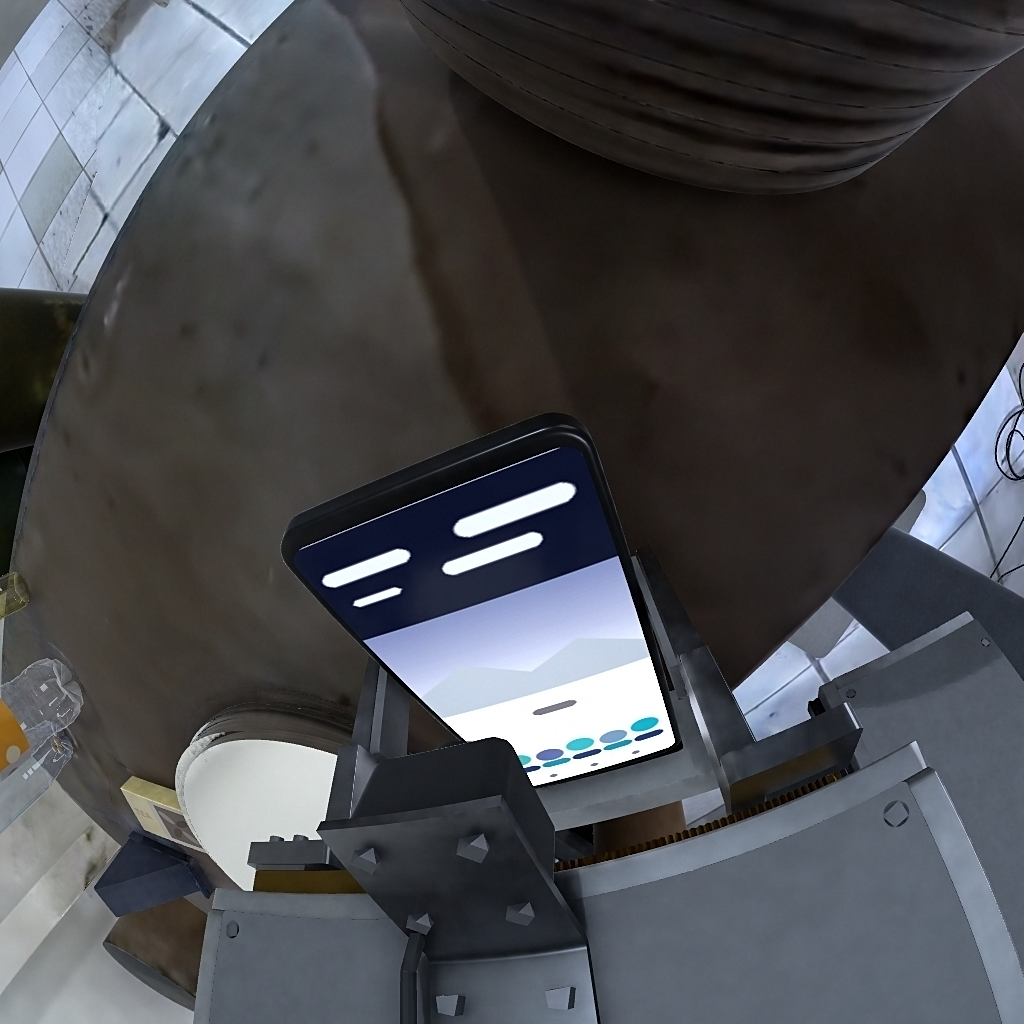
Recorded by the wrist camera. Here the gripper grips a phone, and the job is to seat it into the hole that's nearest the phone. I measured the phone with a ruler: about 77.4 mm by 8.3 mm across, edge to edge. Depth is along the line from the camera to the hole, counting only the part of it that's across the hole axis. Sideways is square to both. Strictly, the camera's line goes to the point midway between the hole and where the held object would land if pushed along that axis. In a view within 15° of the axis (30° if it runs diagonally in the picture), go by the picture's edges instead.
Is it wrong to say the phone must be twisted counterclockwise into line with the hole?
Yes
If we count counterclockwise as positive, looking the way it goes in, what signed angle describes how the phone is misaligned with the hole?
2°
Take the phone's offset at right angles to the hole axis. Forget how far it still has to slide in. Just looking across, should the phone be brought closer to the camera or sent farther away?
farther away
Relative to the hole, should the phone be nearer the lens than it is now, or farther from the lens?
Farther
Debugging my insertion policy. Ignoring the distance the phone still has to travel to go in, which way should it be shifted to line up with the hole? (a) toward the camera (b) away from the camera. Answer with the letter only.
b
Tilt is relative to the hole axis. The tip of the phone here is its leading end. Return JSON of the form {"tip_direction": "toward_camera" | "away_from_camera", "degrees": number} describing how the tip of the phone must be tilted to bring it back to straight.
{"tip_direction": "toward_camera", "degrees": 3}
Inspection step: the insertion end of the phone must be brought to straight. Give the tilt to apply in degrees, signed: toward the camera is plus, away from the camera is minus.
3°
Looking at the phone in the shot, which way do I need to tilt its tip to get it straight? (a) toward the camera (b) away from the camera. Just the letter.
a
